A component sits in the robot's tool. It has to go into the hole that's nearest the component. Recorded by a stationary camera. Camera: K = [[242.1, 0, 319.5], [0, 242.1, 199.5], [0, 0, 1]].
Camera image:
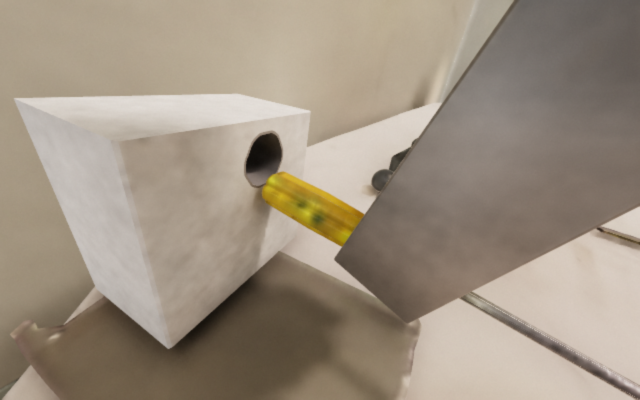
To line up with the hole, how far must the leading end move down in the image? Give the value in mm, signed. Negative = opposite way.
-7

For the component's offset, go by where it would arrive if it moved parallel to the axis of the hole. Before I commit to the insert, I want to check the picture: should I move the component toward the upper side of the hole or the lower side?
Move it toward the upper side in the picture.

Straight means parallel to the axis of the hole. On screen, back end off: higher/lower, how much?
Lower, 7°

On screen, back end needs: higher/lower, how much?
Higher, 7°

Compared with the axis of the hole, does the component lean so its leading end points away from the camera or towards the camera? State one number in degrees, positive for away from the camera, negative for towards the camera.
4

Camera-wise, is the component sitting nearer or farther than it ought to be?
farther
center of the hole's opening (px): (265, 161)
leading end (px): (272, 186)
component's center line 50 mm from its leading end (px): (412, 265)
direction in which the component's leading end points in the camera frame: [-0.81, -0.43, 0.40]
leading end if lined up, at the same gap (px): (271, 163)
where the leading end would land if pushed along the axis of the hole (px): (266, 184)
